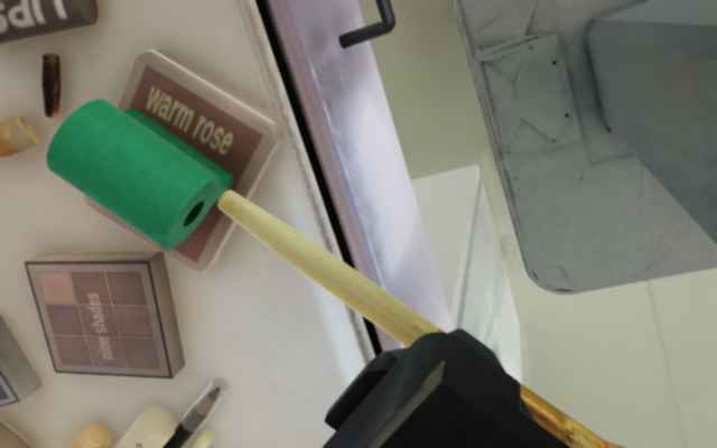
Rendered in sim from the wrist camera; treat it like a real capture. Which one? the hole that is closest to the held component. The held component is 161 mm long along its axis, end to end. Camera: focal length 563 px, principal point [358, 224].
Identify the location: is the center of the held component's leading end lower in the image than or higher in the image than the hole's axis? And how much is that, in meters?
0.0095 m higher
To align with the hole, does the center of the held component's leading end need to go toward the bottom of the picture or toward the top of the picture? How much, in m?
0.0095 m down
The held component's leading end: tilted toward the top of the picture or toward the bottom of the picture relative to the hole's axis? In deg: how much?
0°
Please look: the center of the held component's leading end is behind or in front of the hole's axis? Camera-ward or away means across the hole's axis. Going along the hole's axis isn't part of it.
in front
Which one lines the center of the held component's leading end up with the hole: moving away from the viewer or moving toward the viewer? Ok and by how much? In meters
0.0044 m away
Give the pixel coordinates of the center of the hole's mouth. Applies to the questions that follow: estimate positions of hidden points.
[193, 213]
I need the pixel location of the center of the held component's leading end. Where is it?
[222, 197]
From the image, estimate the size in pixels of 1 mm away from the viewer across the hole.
0.8
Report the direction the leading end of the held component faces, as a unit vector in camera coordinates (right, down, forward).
[-0.83, -0.56, 0.00]
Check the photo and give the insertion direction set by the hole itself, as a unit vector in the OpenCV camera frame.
[-0.83, -0.56, 0.00]
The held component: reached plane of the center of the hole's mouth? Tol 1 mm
no
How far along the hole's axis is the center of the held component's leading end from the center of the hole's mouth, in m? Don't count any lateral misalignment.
0.0053 m
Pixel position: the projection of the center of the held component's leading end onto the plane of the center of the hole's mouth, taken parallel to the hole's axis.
[208, 187]
